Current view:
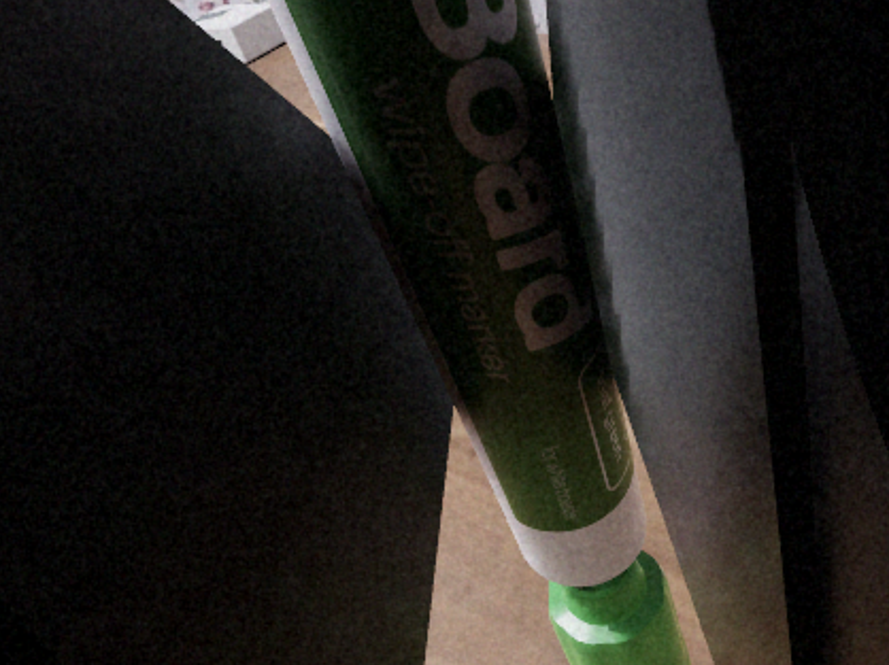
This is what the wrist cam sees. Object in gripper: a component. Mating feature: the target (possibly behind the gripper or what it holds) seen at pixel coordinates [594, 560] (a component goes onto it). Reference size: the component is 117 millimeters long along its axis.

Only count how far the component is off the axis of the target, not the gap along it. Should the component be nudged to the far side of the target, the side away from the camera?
No
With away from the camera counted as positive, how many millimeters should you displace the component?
-2.1 mm
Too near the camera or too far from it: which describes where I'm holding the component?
Too far from it.
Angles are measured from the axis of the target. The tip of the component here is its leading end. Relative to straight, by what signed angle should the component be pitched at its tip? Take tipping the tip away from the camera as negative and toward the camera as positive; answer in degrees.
+8°
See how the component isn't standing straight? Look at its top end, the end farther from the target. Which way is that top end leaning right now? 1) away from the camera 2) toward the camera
2
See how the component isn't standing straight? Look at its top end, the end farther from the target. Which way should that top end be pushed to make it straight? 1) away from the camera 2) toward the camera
1
